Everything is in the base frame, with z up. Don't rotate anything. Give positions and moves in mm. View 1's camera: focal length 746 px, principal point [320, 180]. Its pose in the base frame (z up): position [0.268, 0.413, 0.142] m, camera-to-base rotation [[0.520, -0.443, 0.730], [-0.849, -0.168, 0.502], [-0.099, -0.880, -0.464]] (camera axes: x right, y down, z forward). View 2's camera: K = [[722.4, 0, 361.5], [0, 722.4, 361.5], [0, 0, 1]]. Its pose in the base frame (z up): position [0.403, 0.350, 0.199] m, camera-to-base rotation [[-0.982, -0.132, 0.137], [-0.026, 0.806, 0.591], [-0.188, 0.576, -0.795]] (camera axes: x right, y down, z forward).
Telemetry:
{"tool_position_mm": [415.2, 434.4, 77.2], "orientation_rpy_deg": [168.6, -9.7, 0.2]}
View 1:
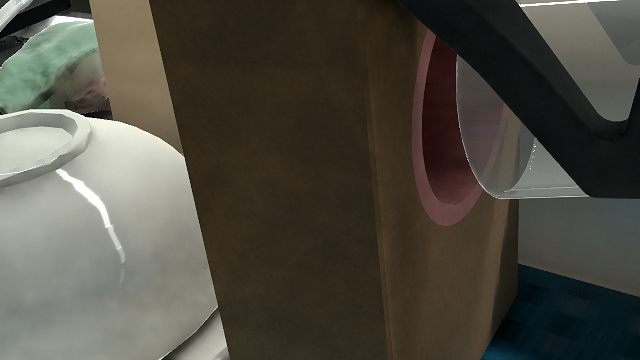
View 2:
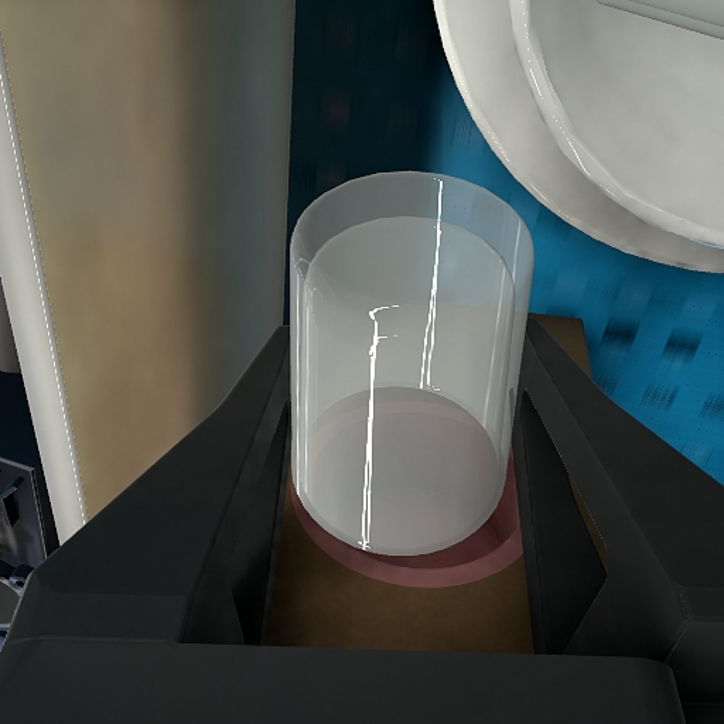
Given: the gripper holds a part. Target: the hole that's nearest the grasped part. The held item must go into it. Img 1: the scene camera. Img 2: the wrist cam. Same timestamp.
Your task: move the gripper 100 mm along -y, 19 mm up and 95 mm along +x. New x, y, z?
[510.2, 334.4, 96.2]
